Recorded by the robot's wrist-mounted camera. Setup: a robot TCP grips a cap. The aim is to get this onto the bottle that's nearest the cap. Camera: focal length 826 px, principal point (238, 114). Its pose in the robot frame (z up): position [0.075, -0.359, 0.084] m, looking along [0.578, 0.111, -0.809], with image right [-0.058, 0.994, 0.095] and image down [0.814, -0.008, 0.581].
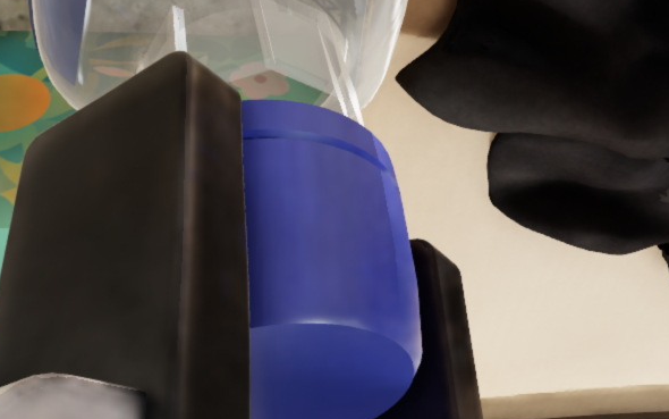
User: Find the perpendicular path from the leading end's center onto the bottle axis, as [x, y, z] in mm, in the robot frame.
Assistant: [-0.9, 2.1, 0.0]
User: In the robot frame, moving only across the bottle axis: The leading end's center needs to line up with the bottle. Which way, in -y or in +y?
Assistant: +y
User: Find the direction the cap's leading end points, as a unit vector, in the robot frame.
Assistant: [-0.19, -0.04, -0.98]
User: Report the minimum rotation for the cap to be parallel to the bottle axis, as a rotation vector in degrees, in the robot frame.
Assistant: [2, -11, 0]
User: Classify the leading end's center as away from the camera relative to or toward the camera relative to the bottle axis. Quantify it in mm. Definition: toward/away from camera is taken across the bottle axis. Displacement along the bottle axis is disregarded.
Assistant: 0 mm
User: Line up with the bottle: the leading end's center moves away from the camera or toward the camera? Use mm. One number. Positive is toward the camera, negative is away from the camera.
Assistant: 0
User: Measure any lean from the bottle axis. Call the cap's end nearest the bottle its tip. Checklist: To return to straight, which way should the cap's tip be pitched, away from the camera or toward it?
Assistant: The tip should be pitched 11° away from the camera.
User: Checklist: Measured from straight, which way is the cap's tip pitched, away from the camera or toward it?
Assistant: The tip is pitched 11° toward the camera.
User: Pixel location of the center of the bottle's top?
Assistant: (256, 159)
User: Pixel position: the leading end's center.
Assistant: (241, 198)
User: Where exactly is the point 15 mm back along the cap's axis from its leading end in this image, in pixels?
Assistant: (261, 328)
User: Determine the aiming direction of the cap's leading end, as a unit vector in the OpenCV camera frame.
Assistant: [-0.12, -0.73, 0.68]
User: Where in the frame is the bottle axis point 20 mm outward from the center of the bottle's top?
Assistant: (282, 299)
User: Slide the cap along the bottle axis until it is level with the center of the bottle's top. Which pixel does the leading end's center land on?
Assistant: (236, 165)
